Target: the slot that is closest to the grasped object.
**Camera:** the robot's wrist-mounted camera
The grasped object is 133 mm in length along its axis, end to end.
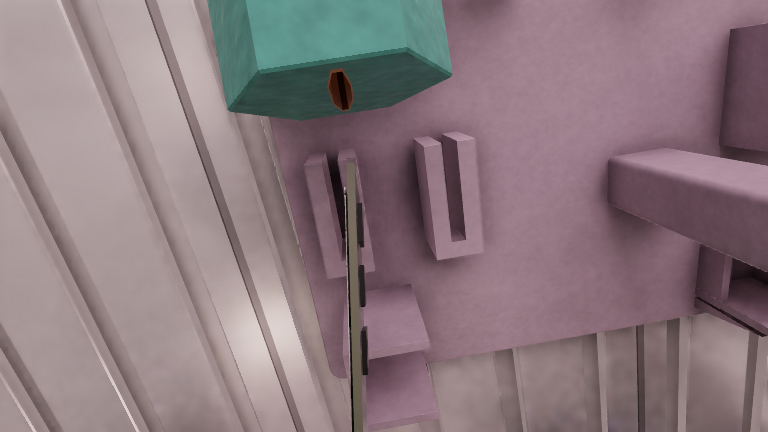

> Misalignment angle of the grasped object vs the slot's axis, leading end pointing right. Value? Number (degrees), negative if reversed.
8
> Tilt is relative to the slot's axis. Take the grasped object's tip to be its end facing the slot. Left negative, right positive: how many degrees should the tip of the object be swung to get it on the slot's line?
-8°
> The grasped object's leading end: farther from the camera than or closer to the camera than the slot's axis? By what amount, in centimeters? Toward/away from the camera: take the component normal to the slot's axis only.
farther, 0.7 cm
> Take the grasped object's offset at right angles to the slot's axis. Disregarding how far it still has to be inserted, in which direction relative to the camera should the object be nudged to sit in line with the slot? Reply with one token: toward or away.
toward
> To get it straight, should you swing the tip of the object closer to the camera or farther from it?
closer
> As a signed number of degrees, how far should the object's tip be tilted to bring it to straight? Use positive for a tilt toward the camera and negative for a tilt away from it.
+13°
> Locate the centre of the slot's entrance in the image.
(341, 94)
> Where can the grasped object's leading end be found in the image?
(354, 182)
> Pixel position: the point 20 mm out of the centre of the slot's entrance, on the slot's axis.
(356, 183)
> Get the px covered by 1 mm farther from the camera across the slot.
1.1
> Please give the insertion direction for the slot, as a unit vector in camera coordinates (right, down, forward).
[-0.16, -0.98, -0.06]
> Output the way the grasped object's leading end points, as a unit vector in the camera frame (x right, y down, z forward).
[-0.04, -0.98, 0.18]
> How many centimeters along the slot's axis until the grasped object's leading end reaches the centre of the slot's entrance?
2.0 cm
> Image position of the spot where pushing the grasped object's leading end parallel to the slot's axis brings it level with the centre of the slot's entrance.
(340, 101)
